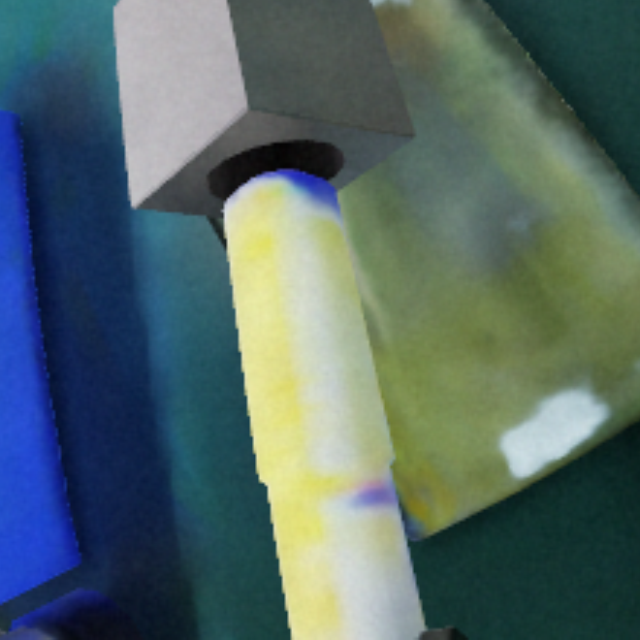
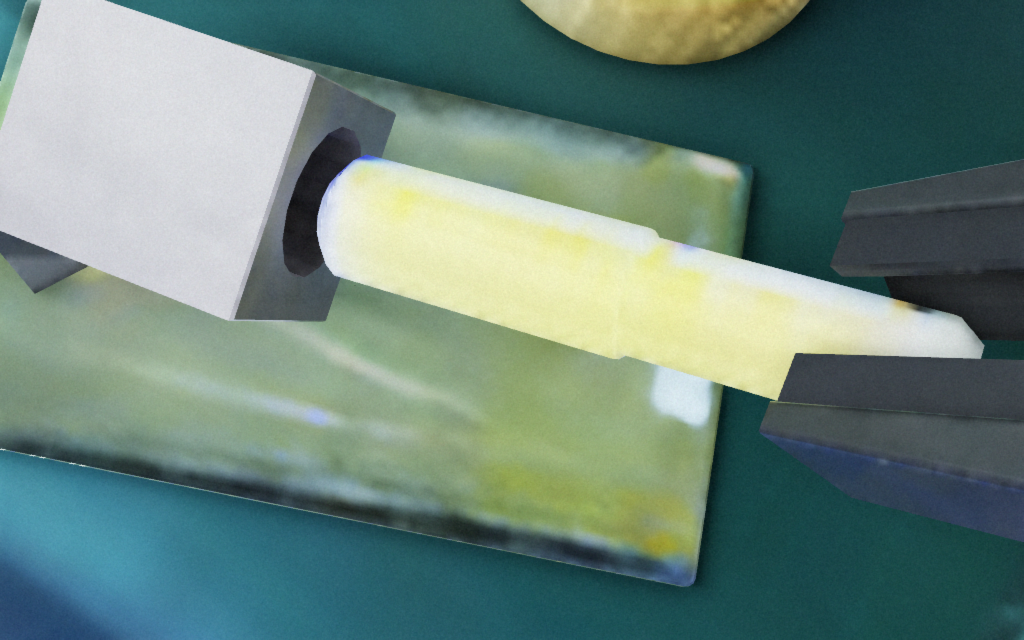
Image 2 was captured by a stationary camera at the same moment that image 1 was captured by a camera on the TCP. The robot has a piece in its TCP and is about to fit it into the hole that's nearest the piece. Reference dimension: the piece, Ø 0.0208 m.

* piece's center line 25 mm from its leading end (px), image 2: (472, 249)
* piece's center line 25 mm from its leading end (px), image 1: (299, 313)
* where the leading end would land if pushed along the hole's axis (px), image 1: (275, 175)
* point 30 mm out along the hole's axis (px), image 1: (309, 325)
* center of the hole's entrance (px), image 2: (323, 203)
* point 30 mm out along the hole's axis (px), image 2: (484, 261)
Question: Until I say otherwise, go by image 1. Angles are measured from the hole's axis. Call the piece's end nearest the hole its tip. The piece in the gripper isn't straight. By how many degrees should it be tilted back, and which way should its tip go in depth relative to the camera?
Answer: 8°, tip toward the camera
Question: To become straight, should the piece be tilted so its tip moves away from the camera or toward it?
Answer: It should be tilted so its tip moves toward the camera.
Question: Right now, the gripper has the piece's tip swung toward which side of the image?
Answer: Right
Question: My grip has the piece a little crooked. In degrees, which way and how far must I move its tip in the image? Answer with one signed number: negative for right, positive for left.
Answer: 2°
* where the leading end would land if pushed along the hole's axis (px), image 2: (323, 205)
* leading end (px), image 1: (278, 191)
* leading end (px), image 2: (340, 212)
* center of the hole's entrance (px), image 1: (275, 174)
